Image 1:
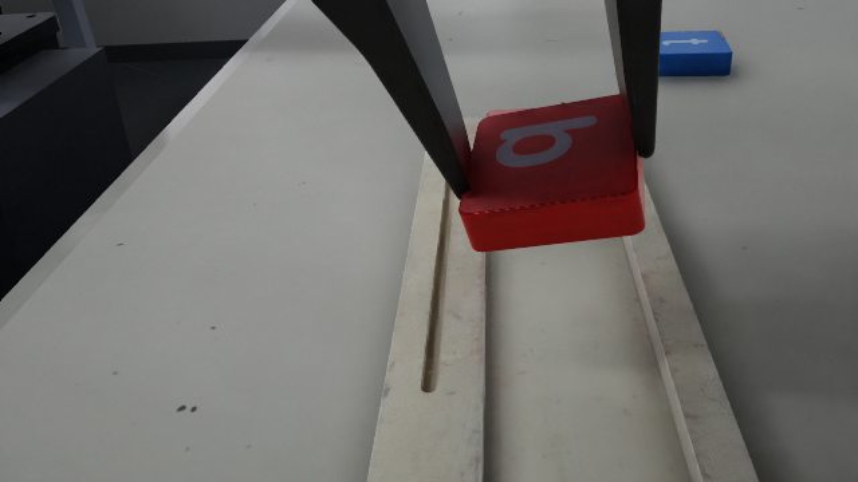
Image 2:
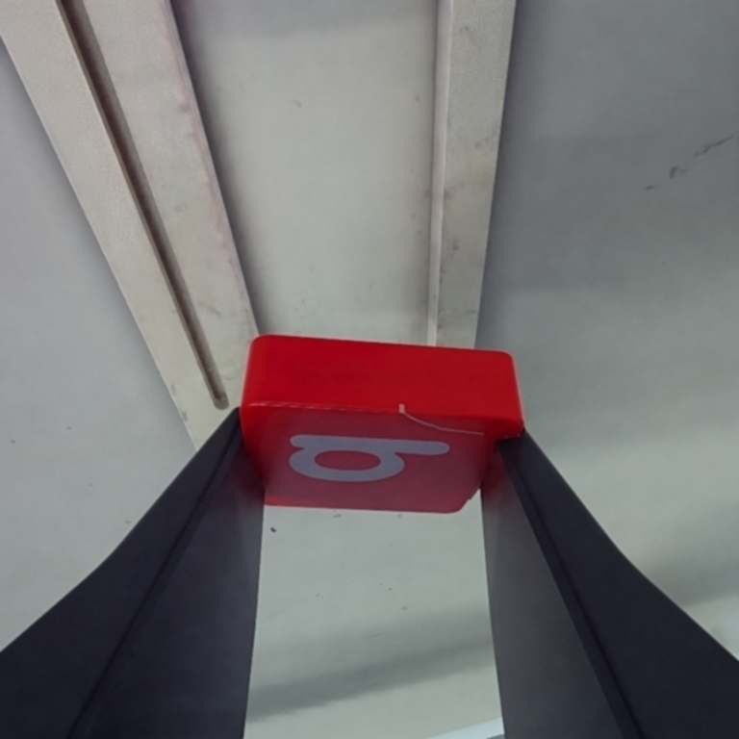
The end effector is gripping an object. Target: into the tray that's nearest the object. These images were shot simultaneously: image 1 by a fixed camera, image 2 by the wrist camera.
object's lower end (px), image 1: (560, 189)
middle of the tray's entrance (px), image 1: (567, 313)
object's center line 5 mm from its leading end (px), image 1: (554, 168)
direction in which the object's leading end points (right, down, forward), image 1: [0.30, 0.74, 0.60]
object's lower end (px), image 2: (370, 408)
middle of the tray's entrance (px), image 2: (345, 286)
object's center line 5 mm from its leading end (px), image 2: (370, 441)
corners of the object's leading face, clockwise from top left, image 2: (247, 330), (520, 350), (453, 460), (261, 450)
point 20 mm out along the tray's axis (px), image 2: (370, 364)
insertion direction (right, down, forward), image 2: [-0.22, -0.69, 0.69]
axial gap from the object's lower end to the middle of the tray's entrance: 28.4 mm
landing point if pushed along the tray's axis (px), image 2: (335, 287)
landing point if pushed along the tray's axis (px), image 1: (558, 313)
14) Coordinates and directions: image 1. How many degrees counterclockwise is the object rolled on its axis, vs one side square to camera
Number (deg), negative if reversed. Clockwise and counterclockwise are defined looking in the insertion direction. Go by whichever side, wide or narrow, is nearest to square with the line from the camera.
-12
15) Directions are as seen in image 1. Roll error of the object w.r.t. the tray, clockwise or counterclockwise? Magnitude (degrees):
clockwise, 9°
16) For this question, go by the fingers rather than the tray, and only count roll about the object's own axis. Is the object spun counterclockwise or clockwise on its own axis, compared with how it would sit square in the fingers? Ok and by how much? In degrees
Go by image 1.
clockwise, 9°
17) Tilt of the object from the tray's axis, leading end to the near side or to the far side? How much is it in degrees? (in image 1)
far side, 12°
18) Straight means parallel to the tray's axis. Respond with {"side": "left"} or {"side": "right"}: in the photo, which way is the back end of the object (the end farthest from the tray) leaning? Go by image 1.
{"side": "left"}
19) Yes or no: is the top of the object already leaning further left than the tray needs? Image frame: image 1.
yes
